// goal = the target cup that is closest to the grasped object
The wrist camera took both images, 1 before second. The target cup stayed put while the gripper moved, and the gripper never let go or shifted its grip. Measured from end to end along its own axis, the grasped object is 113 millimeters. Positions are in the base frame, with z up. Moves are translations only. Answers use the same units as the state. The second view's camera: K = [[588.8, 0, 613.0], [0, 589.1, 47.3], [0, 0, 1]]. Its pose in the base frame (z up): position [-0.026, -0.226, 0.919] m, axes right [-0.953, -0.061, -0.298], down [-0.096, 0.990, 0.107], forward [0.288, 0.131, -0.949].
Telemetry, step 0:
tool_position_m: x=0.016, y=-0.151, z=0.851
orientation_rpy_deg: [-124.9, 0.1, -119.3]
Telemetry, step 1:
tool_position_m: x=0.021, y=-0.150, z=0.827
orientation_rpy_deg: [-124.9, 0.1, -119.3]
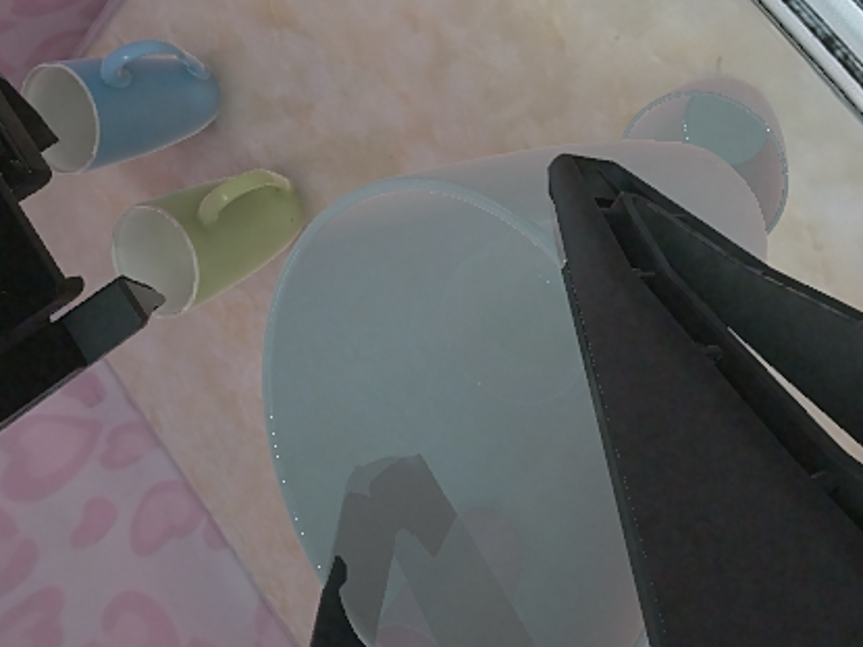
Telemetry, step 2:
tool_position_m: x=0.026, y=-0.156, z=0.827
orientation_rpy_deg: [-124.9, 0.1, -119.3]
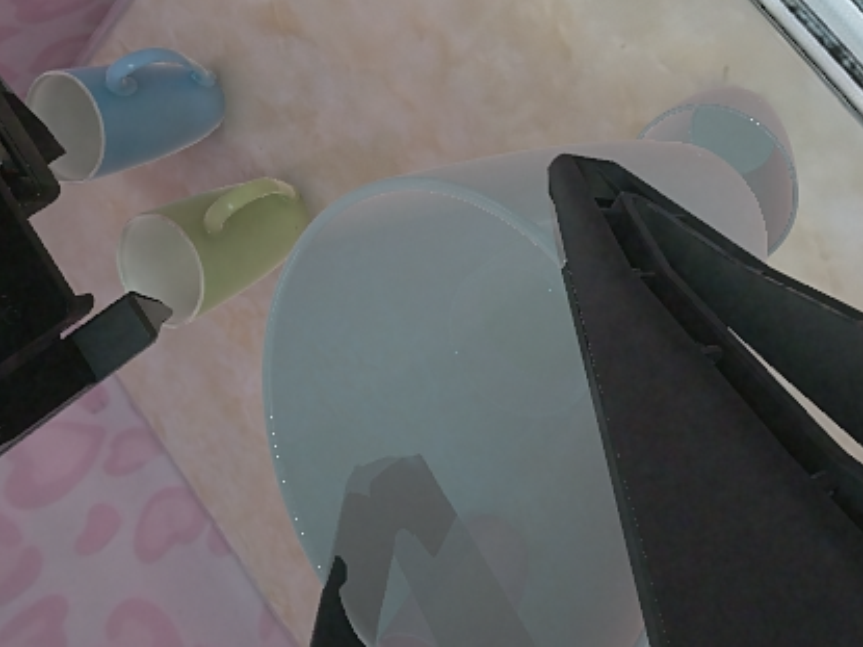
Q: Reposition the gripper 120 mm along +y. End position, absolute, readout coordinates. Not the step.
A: x=0.026, y=-0.036, z=0.827
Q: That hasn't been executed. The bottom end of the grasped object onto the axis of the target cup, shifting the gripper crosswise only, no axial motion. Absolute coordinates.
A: x=0.027, y=-0.141, z=0.827
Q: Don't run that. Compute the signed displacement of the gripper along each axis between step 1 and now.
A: x=0.005, y=-0.006, z=0.000
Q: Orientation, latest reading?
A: [-124.9, 0.1, -119.3]
